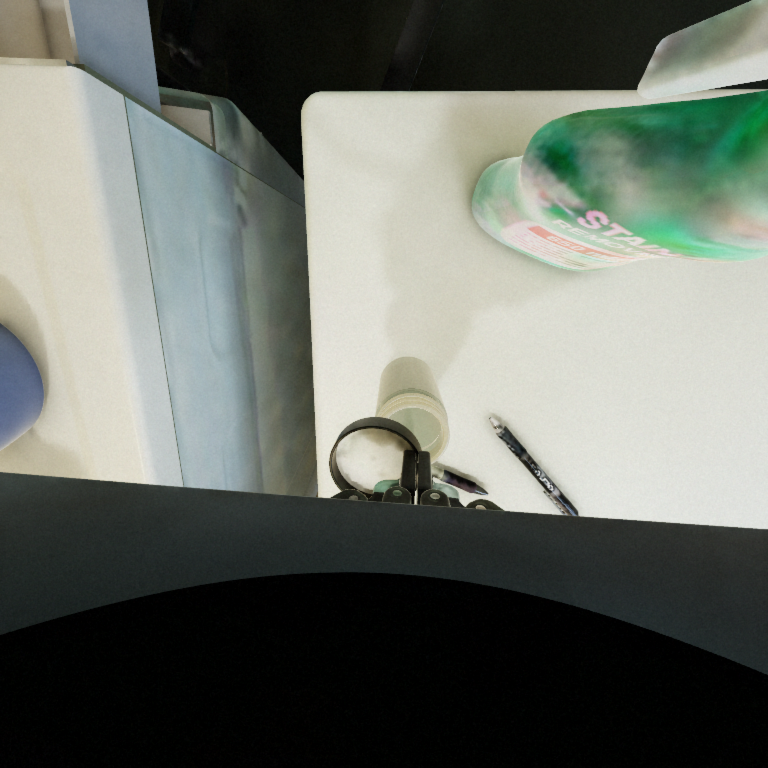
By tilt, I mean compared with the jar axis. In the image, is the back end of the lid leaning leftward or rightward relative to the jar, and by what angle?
Leftward, 5°
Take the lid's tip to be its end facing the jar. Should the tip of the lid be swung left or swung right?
It should be swung left.
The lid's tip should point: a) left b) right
a
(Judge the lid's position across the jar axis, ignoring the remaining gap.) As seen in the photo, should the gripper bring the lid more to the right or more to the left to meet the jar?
It should bring it more to the right.
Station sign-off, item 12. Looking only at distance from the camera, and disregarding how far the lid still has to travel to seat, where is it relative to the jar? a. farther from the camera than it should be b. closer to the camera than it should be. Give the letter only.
a
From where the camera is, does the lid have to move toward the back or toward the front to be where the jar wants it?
front
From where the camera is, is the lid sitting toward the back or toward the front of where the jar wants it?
back
